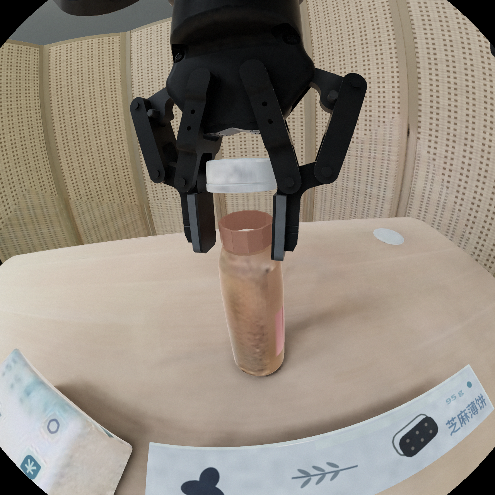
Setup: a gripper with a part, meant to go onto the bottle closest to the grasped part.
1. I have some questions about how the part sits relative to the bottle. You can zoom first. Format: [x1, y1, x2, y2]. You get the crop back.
[160, 140, 280, 260]
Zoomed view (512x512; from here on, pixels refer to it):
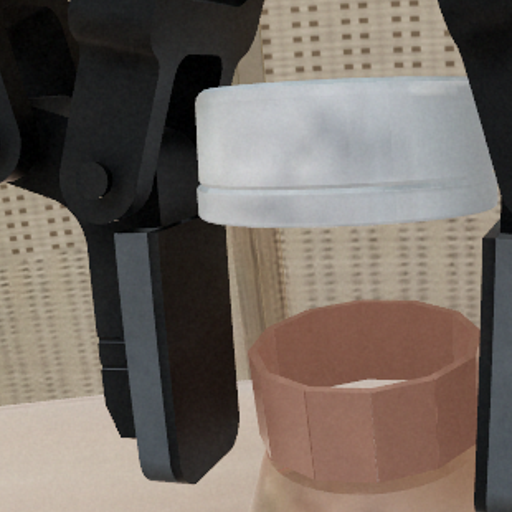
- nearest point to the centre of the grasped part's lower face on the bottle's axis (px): (354, 200)
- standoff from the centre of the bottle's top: 21.5 mm
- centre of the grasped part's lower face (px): (348, 206)
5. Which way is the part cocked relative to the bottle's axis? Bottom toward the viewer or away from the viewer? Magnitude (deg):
8° toward
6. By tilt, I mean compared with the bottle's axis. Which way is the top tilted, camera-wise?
Away from the camera.
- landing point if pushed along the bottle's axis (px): (358, 348)
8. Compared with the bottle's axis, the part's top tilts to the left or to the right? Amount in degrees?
2° right
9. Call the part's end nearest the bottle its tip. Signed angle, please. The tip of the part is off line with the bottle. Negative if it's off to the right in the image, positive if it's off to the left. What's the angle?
2°
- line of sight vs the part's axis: 83°
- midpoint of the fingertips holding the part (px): (342, 441)
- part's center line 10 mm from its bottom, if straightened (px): (343, 135)
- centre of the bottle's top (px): (364, 339)
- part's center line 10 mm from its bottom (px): (345, 134)
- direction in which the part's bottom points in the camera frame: [0.04, 0.92, 0.38]
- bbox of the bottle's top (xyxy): [248, 297, 481, 391]
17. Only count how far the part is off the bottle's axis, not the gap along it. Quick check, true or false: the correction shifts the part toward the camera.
False
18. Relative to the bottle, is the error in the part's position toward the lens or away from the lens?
Toward the lens
